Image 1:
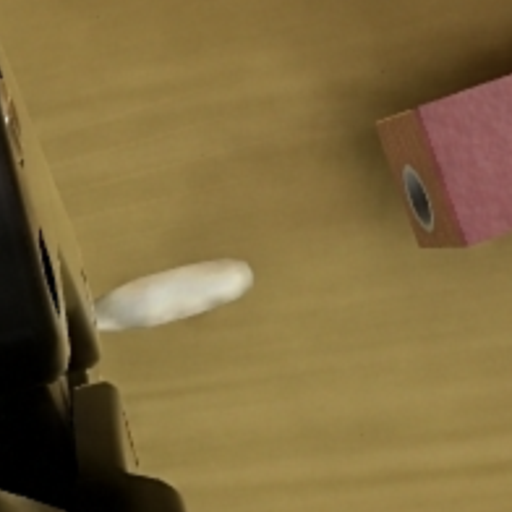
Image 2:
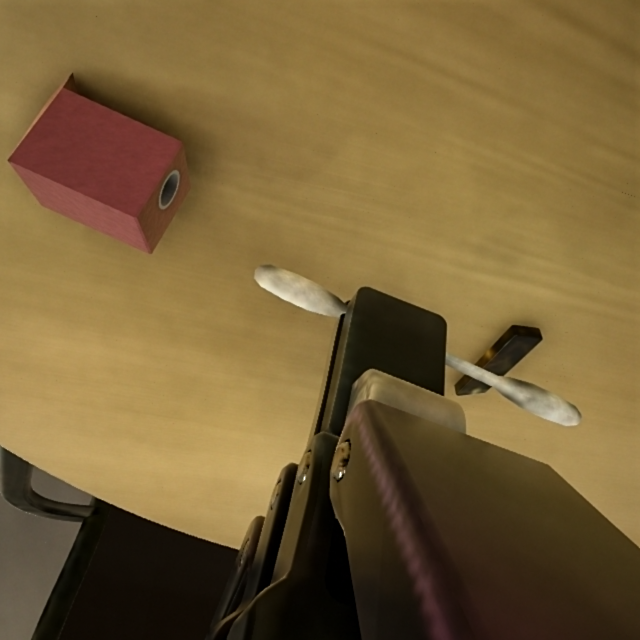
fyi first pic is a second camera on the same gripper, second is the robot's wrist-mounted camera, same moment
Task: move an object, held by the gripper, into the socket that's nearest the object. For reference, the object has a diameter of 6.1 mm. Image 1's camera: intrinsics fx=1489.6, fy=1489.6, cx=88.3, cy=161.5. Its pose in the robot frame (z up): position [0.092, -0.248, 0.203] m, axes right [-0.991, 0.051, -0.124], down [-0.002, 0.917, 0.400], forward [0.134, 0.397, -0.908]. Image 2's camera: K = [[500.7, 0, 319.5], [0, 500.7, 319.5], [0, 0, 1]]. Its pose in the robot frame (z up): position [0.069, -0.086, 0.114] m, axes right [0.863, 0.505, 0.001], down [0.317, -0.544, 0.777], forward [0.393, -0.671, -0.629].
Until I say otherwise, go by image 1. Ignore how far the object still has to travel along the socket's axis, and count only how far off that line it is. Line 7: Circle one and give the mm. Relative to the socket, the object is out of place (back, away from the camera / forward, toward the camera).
Forward, toward the camera, 9.6 mm
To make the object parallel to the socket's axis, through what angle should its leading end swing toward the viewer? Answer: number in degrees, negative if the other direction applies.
-0.6
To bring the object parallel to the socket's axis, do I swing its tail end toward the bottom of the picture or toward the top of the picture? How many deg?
Down, 3.8°
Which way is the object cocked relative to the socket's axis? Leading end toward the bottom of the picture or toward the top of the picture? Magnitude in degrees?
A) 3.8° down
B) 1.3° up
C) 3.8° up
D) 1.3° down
A
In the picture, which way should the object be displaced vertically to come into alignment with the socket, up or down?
Up
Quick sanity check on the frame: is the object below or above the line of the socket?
Below
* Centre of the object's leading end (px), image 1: [252, 272]
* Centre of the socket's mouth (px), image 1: [418, 198]
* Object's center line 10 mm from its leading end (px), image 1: [175, 294]
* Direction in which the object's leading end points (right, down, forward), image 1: [0.96, -0.27, 0.05]
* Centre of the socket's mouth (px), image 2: [169, 189]
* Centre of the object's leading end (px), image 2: [255, 270]
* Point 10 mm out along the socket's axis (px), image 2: [210, 208]
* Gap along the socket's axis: 25.5 mm
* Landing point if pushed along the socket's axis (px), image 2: [147, 221]
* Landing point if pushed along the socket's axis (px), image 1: [442, 205]
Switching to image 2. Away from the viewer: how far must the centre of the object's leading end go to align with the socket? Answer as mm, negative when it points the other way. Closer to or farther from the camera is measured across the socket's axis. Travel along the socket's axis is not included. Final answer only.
5.0
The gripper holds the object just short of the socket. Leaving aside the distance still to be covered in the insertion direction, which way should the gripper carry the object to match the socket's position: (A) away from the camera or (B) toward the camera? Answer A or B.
A
